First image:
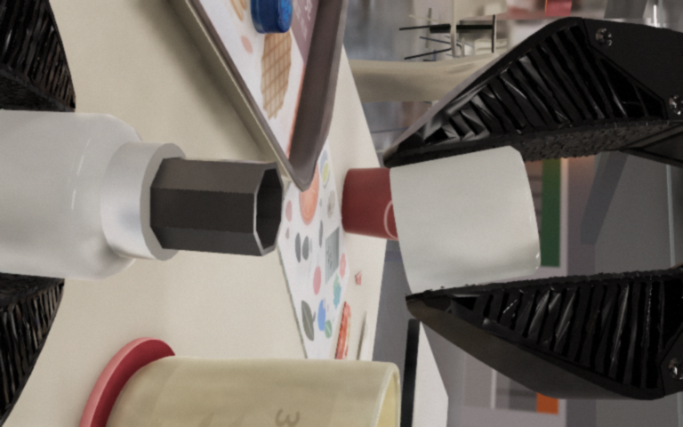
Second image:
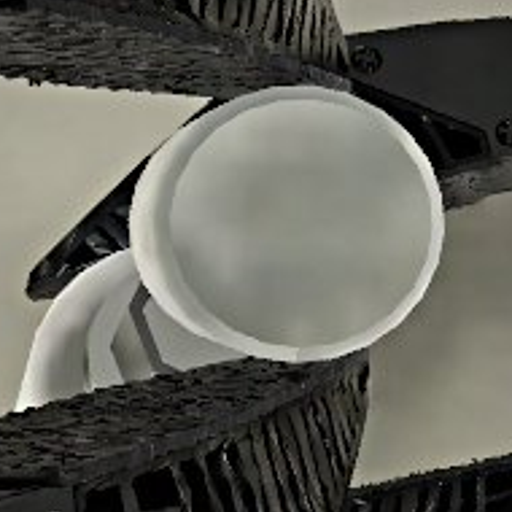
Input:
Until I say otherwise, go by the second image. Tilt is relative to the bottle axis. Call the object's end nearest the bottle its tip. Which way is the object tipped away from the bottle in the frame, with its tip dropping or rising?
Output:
rising

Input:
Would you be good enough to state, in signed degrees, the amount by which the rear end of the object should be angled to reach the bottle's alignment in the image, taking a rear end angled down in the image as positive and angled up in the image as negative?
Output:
-14°

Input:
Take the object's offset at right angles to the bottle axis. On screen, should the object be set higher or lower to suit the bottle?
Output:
lower

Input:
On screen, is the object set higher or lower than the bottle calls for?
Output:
higher

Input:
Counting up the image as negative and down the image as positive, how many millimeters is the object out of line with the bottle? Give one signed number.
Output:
-2.9 mm
